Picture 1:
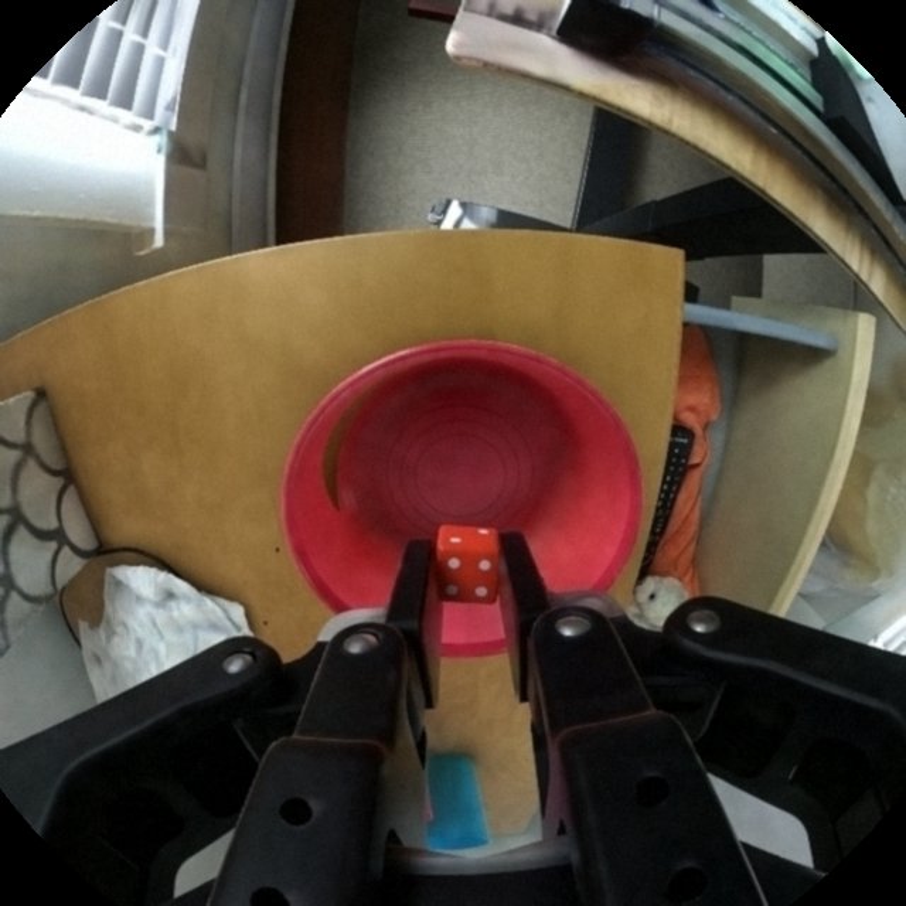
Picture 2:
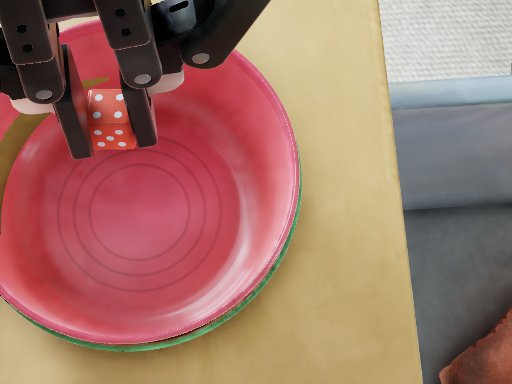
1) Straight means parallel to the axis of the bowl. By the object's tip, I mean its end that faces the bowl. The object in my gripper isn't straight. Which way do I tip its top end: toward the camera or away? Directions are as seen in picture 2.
Toward the camera.

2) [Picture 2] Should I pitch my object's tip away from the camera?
Yes.

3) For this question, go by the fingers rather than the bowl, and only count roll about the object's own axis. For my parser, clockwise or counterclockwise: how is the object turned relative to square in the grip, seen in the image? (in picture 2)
clockwise

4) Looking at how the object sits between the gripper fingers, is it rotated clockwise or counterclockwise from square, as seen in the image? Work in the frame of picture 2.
Clockwise

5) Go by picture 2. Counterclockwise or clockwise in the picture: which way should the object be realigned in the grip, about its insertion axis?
counterclockwise

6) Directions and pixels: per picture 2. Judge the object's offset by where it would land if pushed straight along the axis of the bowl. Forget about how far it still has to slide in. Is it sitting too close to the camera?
No

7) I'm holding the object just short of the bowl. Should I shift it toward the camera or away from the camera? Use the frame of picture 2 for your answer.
I should shift it toward the camera.
